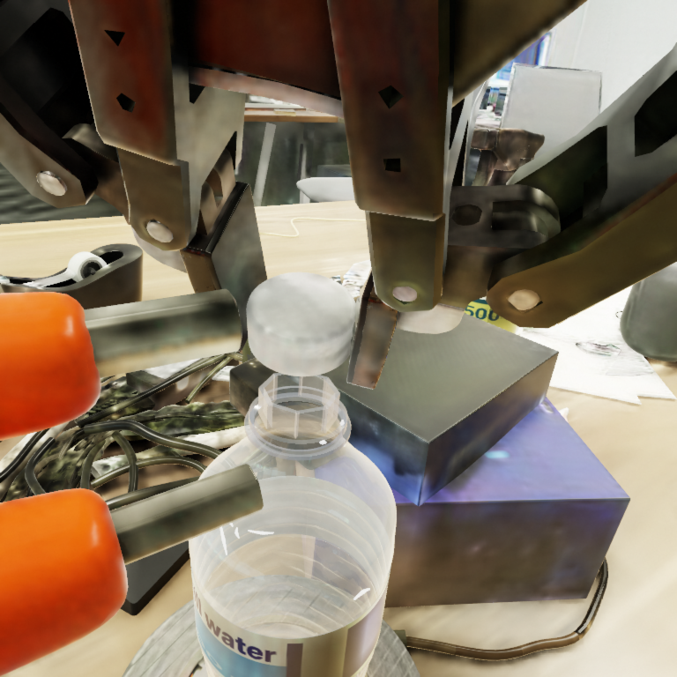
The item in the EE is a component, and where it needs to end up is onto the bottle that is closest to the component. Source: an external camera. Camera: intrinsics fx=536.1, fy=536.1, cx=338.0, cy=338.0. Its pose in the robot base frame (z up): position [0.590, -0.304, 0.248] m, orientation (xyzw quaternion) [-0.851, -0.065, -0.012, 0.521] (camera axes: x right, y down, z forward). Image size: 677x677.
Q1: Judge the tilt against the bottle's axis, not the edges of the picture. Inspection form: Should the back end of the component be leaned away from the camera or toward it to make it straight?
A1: The back end should be leaned 16° away from the camera.
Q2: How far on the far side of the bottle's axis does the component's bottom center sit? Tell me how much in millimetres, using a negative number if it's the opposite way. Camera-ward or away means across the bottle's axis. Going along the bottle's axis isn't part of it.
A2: -2.9
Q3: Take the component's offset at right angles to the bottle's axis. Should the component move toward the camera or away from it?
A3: away
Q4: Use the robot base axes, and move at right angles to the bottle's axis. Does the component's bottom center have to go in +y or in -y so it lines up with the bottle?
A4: +y
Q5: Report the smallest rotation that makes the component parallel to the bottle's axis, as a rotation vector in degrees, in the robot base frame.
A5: [-16, -3, 0]
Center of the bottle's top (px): (299,390)
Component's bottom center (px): (301,337)
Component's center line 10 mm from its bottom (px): (303,306)
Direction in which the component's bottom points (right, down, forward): [-0.11, 0.72, 0.68]
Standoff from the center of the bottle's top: 17.7 mm
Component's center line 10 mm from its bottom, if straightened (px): (303,300)
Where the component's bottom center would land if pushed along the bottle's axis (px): (297,396)
